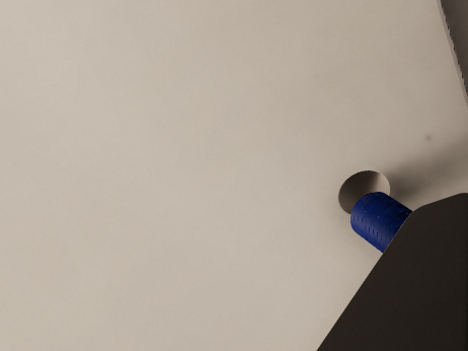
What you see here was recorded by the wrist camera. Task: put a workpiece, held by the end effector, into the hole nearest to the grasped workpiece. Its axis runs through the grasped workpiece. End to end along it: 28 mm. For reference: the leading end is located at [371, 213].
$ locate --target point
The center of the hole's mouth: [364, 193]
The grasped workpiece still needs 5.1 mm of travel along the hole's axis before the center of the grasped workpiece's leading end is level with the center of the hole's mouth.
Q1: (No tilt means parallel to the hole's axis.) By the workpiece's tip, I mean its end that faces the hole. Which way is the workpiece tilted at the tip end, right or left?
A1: Left

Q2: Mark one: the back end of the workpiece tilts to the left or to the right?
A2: right

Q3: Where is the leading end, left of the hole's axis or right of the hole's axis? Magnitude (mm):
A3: Left, 0.3 mm

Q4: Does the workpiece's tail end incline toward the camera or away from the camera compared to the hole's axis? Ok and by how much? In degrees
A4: Toward, 4.9°

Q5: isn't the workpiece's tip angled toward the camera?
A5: no

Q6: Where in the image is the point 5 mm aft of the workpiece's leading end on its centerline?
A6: [386, 224]

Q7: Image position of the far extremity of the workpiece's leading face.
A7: [380, 232]

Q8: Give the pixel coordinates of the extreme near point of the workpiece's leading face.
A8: [362, 194]

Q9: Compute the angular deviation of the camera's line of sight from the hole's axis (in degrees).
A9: 36.6°

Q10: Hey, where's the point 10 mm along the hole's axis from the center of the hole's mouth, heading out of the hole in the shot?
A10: [379, 227]

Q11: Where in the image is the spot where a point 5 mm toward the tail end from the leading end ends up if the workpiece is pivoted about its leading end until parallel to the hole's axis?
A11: [379, 231]

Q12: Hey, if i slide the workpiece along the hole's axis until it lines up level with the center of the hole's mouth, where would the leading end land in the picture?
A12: [364, 196]

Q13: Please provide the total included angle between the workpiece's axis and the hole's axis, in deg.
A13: 18.9°
